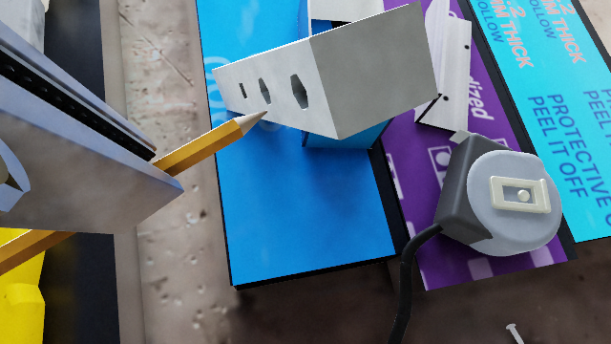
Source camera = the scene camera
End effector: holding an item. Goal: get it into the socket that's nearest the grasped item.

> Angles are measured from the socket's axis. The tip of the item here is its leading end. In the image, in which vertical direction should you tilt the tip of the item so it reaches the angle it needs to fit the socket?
Down
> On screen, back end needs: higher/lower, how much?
Higher, 7°
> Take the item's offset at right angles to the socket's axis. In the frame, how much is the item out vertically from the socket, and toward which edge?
6.3 mm, toward the bottom edge
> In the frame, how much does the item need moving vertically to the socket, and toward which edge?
6.3 mm, toward the top edge
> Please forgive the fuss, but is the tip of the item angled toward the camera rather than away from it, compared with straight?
No
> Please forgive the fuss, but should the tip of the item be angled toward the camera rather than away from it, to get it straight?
Yes
